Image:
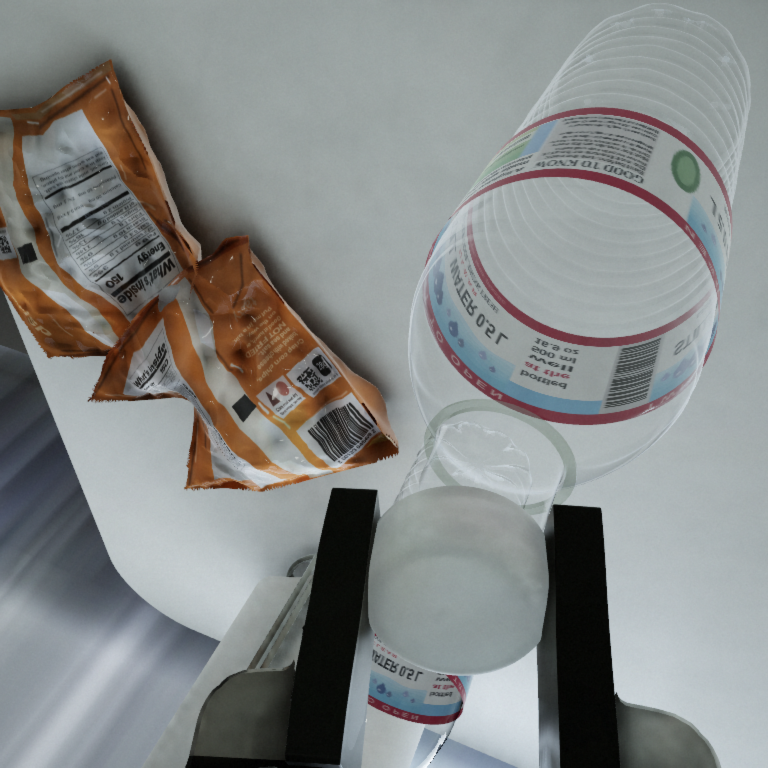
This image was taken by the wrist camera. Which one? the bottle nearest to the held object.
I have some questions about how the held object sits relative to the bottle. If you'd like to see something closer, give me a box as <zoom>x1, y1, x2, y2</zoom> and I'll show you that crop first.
<zoom>310, 390, 610, 690</zoom>
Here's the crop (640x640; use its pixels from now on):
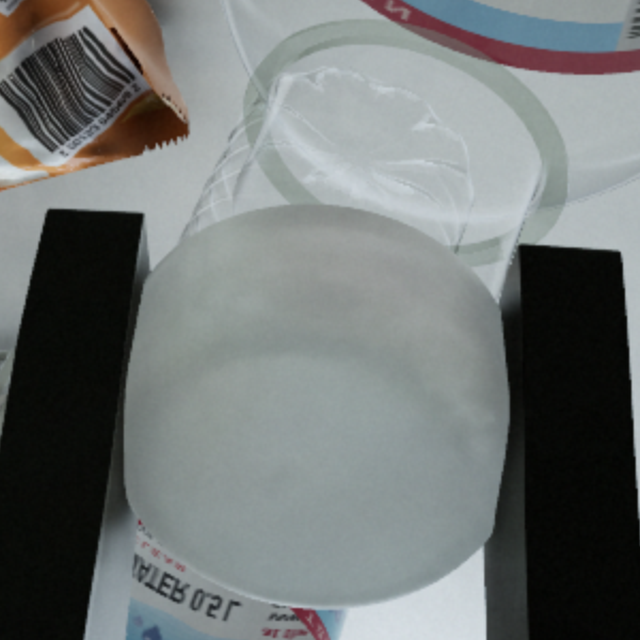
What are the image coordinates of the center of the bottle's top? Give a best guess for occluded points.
(364, 241)
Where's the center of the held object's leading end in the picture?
(315, 359)
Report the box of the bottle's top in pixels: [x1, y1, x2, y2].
[231, 136, 507, 336]
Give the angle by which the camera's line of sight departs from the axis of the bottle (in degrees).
51°
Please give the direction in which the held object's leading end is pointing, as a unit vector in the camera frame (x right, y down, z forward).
[0.11, -0.45, 0.89]
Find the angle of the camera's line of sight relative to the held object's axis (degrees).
40°
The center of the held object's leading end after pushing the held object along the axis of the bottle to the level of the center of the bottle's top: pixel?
(362, 240)
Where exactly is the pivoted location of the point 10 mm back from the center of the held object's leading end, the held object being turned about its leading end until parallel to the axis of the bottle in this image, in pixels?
(270, 472)
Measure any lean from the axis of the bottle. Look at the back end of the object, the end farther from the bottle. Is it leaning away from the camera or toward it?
Toward it
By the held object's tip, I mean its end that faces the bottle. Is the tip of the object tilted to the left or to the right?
The tip is tilted to the left.
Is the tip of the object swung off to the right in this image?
No.
